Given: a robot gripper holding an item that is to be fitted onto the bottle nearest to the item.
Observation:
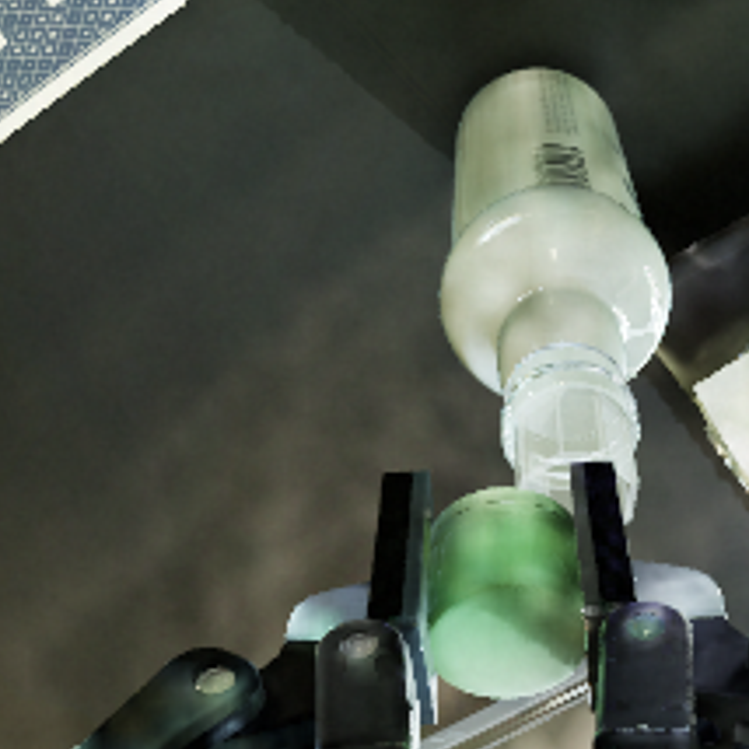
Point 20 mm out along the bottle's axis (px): (585, 580)
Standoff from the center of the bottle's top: 0.0073 m
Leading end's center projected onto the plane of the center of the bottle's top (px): (503, 518)
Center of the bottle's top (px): (577, 499)
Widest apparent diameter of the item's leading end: 156 px
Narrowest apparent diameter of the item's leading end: 115 px
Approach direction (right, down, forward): [0.06, -0.33, 0.94]
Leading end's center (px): (504, 546)
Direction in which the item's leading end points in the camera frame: [0.06, -0.33, 0.94]
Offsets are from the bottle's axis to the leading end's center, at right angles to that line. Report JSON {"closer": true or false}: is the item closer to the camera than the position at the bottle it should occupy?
{"closer": false}
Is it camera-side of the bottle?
No.
